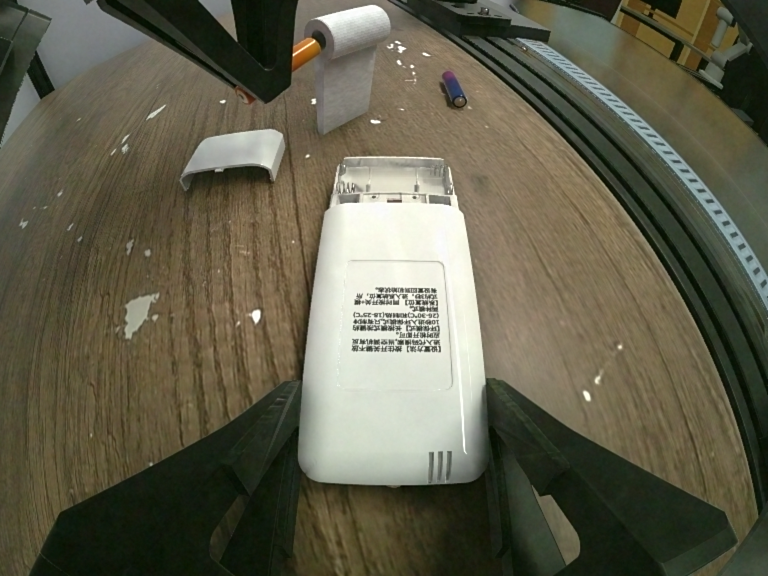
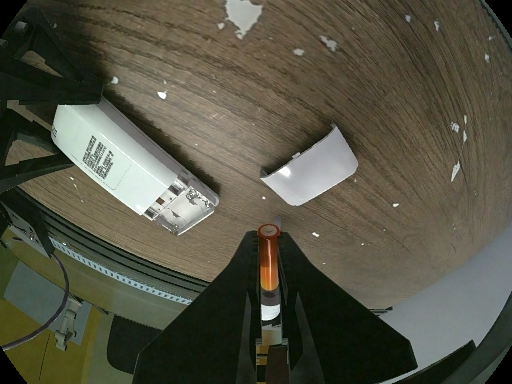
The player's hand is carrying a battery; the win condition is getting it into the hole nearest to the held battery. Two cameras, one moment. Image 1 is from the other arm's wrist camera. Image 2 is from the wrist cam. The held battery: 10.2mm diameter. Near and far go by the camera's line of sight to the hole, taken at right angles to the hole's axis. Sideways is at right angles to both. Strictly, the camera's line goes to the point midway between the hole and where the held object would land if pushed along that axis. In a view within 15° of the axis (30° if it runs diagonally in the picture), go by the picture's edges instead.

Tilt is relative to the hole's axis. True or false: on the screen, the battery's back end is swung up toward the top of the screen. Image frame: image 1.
False
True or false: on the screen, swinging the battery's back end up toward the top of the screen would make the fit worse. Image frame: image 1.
False
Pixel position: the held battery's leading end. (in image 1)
(313, 46)
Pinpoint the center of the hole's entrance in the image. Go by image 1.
(318, 40)
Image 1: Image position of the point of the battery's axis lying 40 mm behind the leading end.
(248, 92)
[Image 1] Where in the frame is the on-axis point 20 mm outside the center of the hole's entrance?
(283, 53)
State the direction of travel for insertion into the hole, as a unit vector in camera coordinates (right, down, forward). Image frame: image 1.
[0.67, -0.64, 0.38]
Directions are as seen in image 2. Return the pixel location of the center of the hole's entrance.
(269, 288)
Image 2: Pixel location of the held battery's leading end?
(269, 284)
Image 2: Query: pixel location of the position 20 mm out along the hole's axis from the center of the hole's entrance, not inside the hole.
(272, 275)
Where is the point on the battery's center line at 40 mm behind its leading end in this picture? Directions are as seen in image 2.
(268, 235)
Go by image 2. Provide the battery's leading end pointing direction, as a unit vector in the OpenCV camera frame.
[0.05, 0.86, 0.51]
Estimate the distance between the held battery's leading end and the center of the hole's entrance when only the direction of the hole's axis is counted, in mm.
3.5 mm
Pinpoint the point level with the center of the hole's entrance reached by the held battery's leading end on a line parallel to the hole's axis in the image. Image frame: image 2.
(269, 286)
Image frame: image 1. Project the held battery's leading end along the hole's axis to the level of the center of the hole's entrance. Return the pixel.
(319, 44)
